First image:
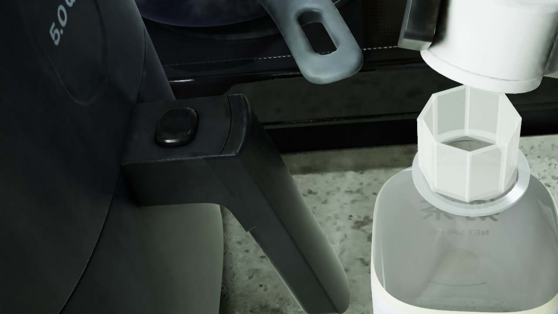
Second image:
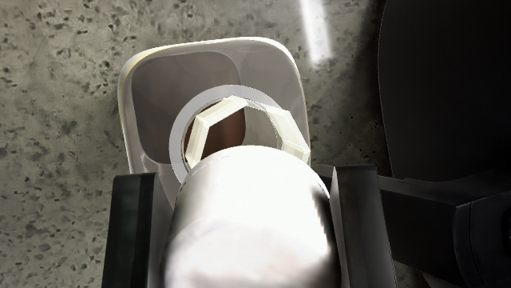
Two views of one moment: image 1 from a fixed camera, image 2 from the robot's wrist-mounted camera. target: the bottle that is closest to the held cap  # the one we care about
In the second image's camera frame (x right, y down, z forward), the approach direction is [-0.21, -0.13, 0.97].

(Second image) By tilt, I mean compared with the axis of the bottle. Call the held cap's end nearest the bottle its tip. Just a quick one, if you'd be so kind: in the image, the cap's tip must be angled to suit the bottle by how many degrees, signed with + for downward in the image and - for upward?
+19°
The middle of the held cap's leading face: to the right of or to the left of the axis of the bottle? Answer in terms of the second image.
left
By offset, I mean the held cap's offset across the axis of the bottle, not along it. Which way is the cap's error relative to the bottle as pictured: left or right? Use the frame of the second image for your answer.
Left
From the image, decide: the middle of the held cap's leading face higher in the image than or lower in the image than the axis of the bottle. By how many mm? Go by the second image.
lower, 9 mm
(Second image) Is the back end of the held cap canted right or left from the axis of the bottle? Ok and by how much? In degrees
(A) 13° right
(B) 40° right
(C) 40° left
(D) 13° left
D
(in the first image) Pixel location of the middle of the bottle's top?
(468, 117)
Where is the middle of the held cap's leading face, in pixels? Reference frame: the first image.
(479, 66)
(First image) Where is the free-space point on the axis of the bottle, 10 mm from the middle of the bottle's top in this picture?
(468, 89)
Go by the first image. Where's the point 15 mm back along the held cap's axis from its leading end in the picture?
(496, 12)
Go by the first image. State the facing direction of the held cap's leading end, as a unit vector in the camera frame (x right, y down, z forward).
[-0.14, 0.84, 0.53]
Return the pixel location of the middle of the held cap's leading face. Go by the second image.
(254, 213)
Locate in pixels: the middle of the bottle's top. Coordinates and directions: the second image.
(252, 159)
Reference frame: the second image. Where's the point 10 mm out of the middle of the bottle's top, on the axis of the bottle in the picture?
(263, 167)
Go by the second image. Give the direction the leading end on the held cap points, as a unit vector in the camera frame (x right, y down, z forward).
[0.02, -0.44, 0.90]
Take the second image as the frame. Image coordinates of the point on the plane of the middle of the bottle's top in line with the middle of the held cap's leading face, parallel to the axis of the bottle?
(244, 201)
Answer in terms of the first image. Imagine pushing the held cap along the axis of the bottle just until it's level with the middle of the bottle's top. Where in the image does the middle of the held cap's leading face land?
(478, 94)
